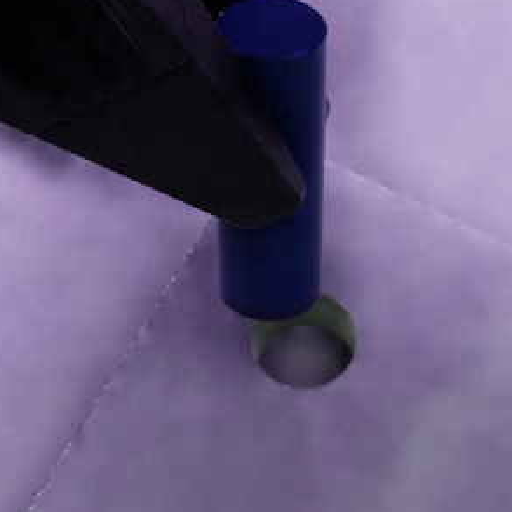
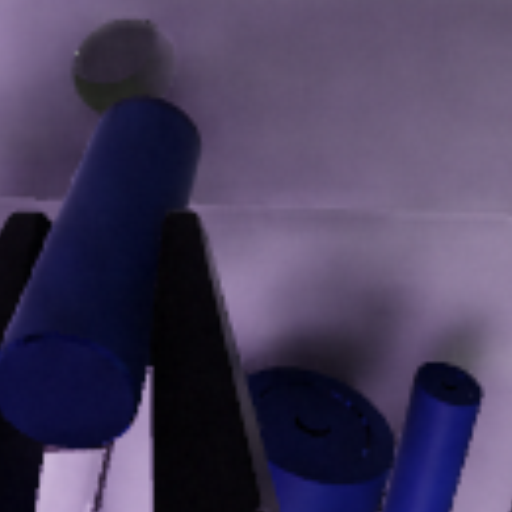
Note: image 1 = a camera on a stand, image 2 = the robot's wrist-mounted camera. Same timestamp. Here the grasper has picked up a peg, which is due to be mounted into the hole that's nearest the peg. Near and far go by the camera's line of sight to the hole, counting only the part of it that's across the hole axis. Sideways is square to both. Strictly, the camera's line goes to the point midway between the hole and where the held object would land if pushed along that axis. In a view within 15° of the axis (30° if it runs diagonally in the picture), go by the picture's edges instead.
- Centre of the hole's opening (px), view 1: (303, 339)
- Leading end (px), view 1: (270, 289)
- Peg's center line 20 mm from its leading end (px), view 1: (270, 187)
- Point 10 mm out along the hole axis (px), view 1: (302, 314)
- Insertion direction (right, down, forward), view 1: [0.02, 0.43, 0.90]
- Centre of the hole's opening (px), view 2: (125, 68)
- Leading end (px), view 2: (148, 141)
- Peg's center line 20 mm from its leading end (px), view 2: (120, 224)
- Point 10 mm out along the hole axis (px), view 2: (140, 93)
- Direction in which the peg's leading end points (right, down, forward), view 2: [0.12, -0.41, 0.91]
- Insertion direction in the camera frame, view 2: [-0.30, -0.32, 0.90]
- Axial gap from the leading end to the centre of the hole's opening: 1.61 cm
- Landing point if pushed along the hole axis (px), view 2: (124, 97)
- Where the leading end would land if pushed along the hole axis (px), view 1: (273, 329)

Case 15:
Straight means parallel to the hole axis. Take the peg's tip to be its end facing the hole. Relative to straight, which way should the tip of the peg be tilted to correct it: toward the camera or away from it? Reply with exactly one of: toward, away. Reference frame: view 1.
away

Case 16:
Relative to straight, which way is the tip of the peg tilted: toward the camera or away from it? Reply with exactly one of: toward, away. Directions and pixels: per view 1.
toward

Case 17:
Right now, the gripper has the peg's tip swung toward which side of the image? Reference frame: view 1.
Left

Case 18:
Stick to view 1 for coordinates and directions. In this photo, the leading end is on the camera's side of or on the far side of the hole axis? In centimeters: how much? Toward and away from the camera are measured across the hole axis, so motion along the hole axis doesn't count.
0.21 cm to the far side

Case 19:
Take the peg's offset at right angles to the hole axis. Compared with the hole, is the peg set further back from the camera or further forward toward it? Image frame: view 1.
Further back
